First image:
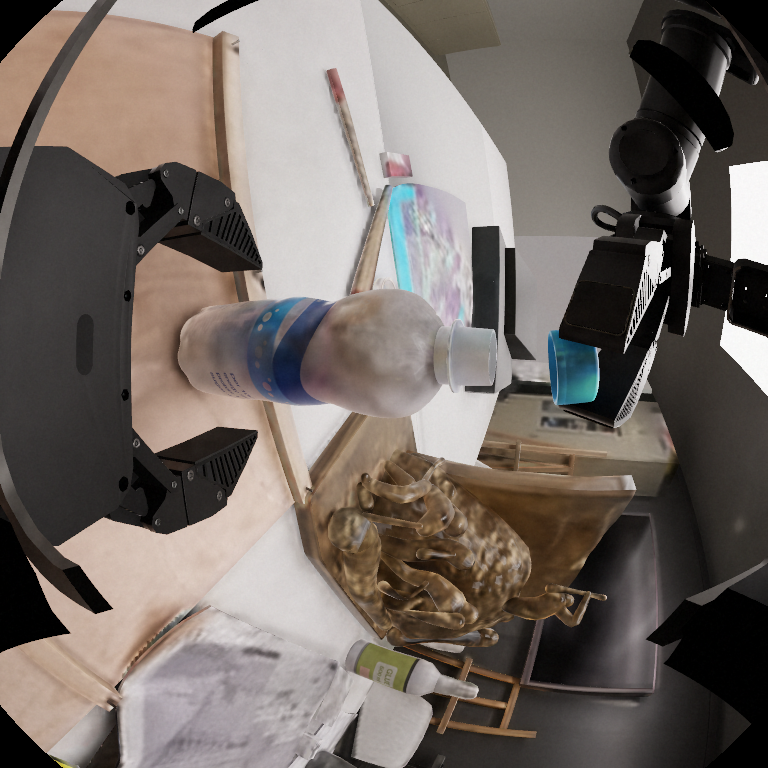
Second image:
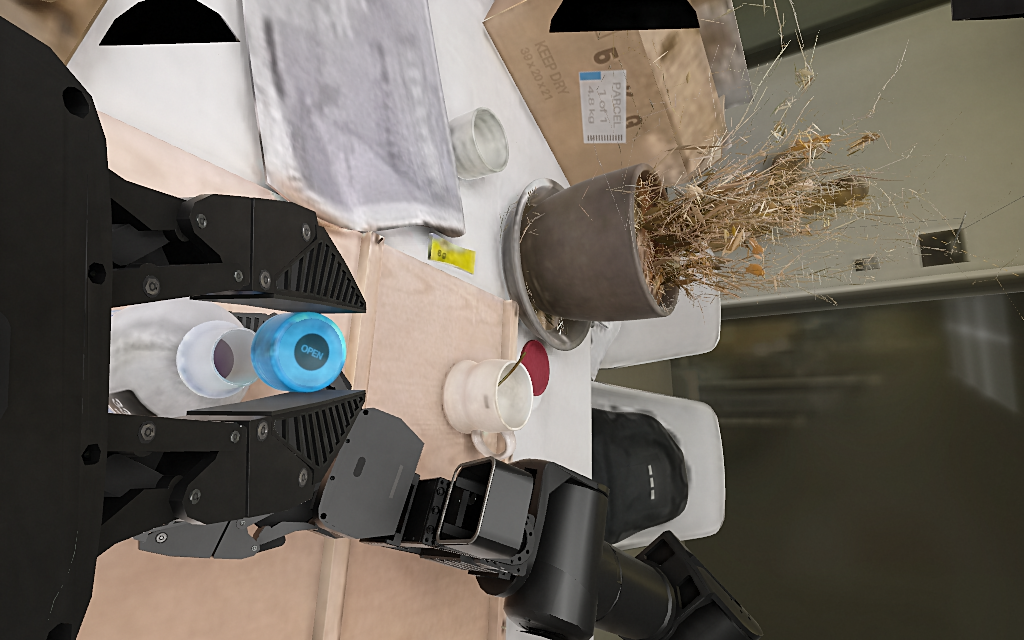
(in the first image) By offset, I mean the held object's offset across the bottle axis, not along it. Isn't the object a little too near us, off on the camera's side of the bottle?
Yes
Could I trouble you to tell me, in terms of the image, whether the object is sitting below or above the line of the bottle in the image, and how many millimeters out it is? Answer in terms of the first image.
Below, 3.0 mm
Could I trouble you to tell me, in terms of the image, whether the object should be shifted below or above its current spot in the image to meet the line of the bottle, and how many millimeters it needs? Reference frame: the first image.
Above, 3.0 mm
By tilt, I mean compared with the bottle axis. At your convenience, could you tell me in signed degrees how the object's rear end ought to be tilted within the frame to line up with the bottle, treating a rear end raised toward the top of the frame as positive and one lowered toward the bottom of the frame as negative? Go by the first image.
-7.6°
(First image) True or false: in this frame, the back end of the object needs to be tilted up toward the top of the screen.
False
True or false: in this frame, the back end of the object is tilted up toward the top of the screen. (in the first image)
True
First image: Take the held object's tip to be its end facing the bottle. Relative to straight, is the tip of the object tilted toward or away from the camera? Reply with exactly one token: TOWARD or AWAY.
TOWARD
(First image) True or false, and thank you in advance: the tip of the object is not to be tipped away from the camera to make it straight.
False
